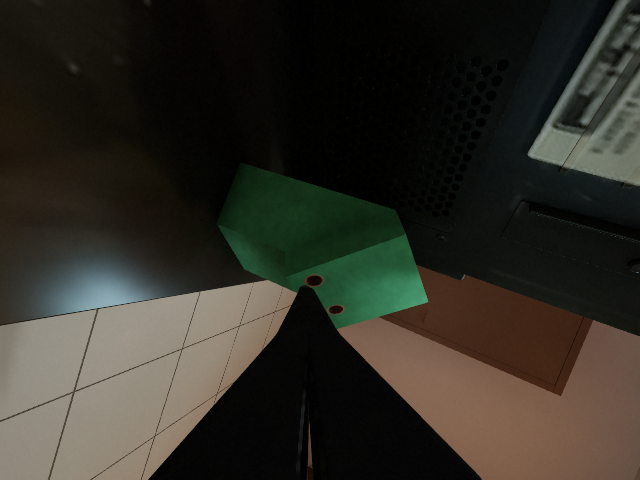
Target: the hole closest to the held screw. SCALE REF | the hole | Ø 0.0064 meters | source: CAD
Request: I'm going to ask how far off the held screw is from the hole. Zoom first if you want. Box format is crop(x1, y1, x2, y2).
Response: crop(250, 230, 350, 330)
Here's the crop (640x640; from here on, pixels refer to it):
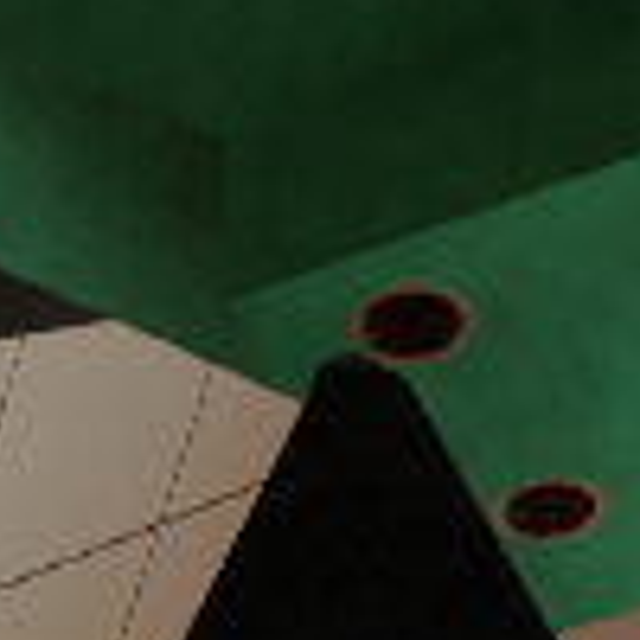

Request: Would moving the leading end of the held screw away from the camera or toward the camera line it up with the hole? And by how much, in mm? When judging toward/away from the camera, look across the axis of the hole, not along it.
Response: 2 mm toward

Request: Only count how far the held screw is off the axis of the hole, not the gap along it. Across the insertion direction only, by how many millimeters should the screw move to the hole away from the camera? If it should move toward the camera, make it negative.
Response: -2 mm

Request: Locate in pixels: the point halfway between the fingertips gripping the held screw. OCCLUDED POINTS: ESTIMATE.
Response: (363, 452)

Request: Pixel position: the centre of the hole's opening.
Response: (410, 324)

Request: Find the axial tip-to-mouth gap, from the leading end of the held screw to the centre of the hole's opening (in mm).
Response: 3

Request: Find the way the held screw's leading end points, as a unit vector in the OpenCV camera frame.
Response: [-0.05, -0.40, 0.91]

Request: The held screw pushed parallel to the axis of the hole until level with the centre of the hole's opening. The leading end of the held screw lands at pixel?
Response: (349, 347)

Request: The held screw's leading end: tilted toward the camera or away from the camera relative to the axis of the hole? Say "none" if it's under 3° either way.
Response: away

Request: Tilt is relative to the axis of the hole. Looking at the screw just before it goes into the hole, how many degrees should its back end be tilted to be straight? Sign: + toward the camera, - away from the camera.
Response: -19.3°

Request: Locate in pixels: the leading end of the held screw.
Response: (351, 380)

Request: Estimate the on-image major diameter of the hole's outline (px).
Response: 104

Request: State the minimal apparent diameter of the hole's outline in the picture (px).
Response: 66
